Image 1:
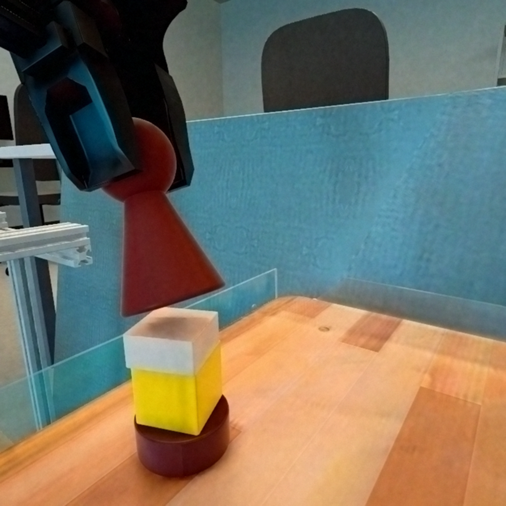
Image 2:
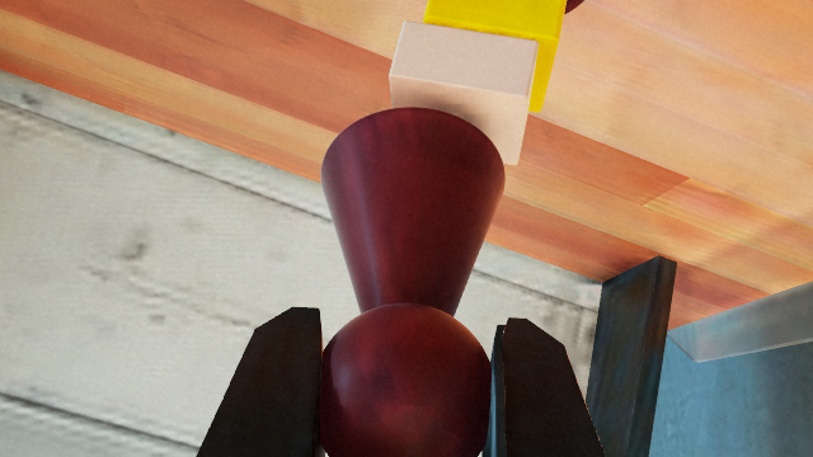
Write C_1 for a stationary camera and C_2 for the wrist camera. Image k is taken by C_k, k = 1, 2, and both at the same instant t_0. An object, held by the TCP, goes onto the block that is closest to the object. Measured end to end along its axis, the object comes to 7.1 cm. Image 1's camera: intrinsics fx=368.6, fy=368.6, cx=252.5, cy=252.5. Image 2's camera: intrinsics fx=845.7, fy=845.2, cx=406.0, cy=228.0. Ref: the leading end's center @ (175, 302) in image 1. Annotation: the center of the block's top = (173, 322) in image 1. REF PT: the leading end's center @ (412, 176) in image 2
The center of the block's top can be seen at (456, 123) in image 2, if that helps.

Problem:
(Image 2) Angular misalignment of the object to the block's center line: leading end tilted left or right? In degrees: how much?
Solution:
8.7 degrees left
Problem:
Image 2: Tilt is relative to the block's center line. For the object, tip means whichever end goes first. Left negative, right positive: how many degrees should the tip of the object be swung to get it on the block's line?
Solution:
8.7°
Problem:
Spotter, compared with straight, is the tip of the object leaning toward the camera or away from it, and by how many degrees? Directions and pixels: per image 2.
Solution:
Away from the camera, 21.2°
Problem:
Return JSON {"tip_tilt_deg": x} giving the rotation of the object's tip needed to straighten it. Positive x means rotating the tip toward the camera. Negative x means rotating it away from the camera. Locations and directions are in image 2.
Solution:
{"tip_tilt_deg": 21.2}
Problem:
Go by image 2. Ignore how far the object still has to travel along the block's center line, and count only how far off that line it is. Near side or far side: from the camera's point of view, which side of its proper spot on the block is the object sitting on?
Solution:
Far side
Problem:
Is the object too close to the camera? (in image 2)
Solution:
No.
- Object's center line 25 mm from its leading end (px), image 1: (157, 238)
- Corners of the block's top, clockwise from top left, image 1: (121, 334), (158, 305), (219, 311), (192, 342)
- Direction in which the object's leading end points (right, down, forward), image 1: [0.29, 0.96, -0.04]
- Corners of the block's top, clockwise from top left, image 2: (387, 74), (529, 98), (518, 167), (395, 145)
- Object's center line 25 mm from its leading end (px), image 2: (410, 264)
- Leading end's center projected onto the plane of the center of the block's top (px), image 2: (424, 130)
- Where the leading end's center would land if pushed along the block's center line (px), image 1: (177, 331)
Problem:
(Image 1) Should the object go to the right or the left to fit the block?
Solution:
It should go to the left.
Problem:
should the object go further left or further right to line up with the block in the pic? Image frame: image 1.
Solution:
further left
